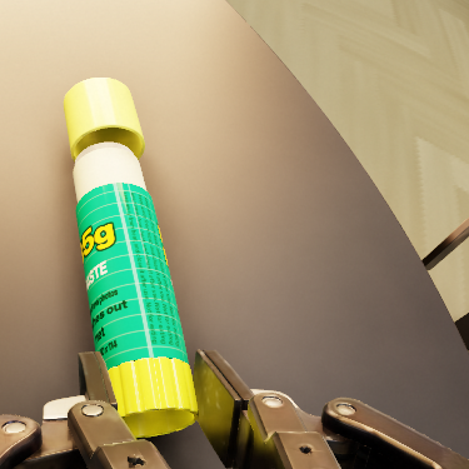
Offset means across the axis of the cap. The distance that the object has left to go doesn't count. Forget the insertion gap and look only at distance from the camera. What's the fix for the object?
Move it toward the camera.
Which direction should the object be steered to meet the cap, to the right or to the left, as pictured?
It should be steered to the right.
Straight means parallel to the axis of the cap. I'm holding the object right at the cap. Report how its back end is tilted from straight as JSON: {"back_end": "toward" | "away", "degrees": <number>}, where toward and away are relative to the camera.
{"back_end": "toward", "degrees": 4}
